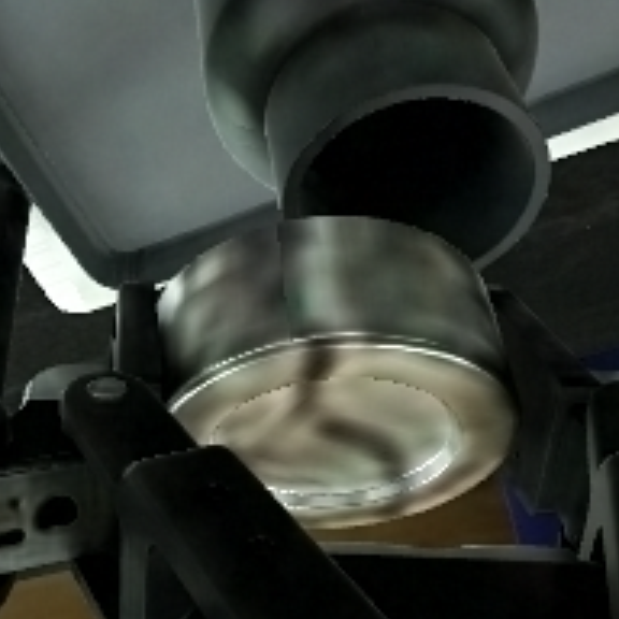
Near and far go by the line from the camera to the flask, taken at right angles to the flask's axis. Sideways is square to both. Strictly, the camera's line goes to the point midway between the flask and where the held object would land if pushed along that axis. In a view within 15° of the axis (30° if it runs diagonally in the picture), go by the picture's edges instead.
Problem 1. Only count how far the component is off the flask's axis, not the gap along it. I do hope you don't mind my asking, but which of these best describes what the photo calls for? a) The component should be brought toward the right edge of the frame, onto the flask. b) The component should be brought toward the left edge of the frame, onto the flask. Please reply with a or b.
a
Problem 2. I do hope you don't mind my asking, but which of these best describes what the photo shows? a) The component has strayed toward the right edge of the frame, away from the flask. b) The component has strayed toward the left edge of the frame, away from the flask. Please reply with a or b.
b
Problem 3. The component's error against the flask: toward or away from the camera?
Away
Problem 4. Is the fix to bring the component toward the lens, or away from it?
Toward the lens, 1.7 mm.
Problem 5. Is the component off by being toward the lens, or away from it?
Away from the lens, 1.7 mm.
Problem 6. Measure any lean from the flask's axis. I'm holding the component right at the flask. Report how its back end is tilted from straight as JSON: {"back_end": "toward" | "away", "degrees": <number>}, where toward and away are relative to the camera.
{"back_end": "away", "degrees": 6.3}
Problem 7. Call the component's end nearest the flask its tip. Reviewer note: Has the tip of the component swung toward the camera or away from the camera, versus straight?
The tip has swung 6.3° toward the camera.
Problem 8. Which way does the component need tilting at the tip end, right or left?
Left
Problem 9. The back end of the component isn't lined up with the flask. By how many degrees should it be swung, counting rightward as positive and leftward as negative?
+3.1°
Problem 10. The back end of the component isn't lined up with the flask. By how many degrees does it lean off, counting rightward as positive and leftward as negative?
-3.1°
